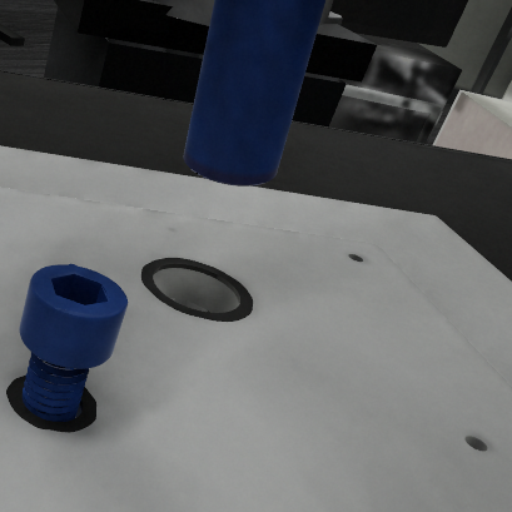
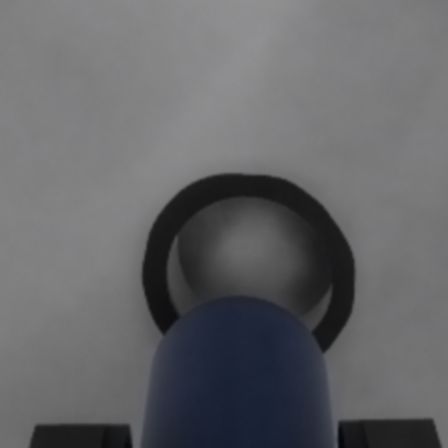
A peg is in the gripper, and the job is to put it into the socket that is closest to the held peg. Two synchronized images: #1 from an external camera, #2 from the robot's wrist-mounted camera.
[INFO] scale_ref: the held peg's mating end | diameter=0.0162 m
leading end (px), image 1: [229, 165]
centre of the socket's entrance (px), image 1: [196, 287]
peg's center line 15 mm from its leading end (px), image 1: [249, 81]
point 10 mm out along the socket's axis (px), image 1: [213, 241]
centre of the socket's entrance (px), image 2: [249, 278]
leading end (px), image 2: [238, 383]
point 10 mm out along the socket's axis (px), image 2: [237, 317]
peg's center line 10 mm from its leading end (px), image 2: [238, 424]
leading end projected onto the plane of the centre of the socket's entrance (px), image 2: [267, 279]
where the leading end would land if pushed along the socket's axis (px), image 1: [187, 285]

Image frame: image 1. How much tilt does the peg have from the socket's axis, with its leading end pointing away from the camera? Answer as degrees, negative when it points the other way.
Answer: +6

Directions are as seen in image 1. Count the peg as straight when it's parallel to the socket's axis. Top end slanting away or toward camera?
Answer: toward

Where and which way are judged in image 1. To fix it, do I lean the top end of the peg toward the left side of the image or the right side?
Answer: Right side
